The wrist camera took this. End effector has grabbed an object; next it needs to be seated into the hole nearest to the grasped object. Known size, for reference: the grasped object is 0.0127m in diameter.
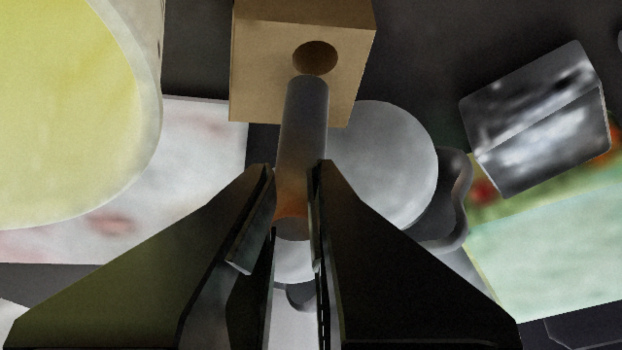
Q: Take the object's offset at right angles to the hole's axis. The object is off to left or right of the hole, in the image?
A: Left

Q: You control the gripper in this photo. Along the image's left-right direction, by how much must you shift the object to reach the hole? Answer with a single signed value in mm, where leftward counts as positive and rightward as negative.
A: -3.0 mm

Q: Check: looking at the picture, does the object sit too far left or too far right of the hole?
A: Too far left

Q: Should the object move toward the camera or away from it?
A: toward

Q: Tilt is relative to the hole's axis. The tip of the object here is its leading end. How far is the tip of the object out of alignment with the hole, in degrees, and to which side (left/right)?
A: 7 degrees, right

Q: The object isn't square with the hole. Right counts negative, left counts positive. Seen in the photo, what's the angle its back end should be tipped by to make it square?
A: -7°

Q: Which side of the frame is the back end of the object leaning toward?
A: Left
